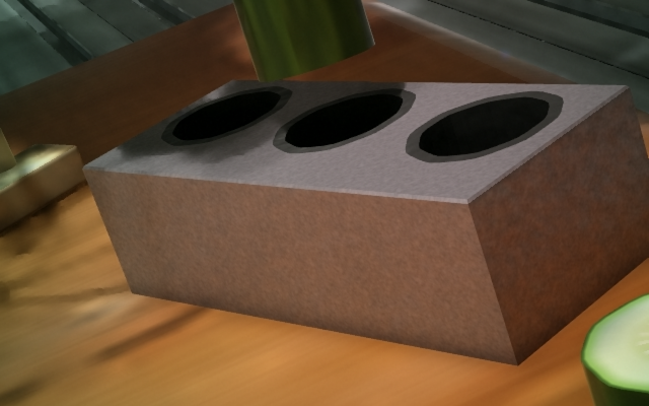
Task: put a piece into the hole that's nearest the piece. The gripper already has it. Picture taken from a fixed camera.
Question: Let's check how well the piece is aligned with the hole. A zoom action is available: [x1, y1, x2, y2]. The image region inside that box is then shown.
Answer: [160, 0, 420, 260]
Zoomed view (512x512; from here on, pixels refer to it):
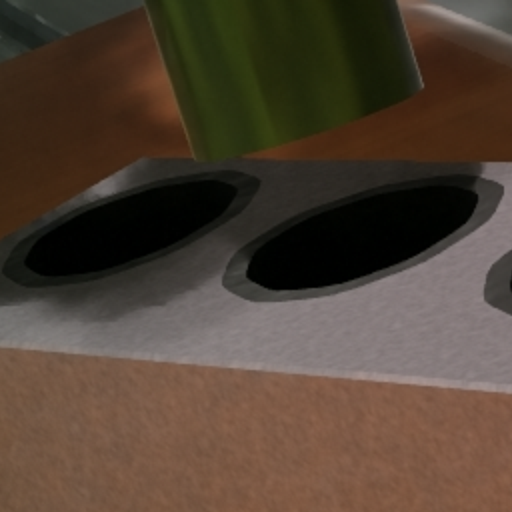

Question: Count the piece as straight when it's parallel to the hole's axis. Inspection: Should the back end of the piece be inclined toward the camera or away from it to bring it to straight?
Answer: The back end should be inclined 10.0° toward the camera.

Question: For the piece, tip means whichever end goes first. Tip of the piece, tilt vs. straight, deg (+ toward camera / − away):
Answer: 10.0°

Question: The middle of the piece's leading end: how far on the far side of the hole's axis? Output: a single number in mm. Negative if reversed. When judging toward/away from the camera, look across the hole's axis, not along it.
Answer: 2.8

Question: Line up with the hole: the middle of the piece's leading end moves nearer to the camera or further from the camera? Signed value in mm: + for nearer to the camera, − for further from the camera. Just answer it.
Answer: 2.8
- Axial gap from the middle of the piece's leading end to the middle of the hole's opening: 13.8 mm
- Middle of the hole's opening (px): (360, 236)
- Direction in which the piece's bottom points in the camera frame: [0.30, 0.94, 0.18]
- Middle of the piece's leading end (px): (307, 124)
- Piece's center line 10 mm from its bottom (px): (280, 39)
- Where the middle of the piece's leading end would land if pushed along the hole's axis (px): (344, 234)
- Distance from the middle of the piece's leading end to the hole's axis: 3.2 mm
